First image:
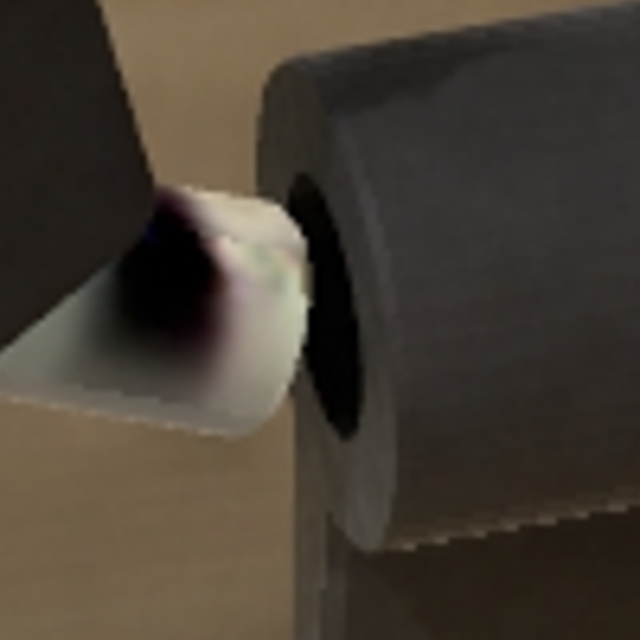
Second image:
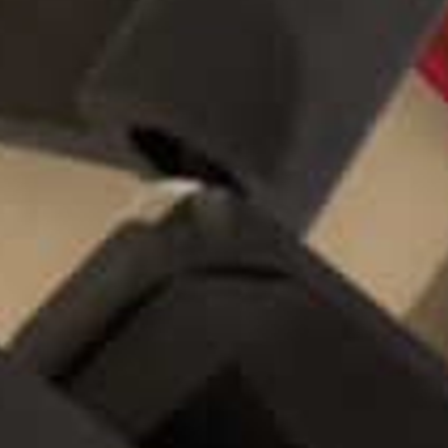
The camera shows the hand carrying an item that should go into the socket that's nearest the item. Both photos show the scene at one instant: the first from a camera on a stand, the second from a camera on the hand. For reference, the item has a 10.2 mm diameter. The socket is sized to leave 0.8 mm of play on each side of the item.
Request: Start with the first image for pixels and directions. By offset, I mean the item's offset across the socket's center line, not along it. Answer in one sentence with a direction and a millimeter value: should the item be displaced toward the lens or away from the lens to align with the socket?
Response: It should be displaced 3 mm away from the lens.

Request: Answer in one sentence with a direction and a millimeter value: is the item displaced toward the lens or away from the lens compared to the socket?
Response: It is displaced 3 mm toward the lens.

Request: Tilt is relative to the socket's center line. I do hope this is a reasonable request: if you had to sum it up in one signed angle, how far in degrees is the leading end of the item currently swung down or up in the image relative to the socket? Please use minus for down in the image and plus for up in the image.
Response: -18°

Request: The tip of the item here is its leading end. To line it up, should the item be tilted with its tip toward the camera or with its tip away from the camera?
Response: Tilt it 10° with its tip toward the camera.

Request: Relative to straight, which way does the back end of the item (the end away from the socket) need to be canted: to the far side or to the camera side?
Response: Far side

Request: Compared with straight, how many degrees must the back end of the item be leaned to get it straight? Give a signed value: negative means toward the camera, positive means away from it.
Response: +10°
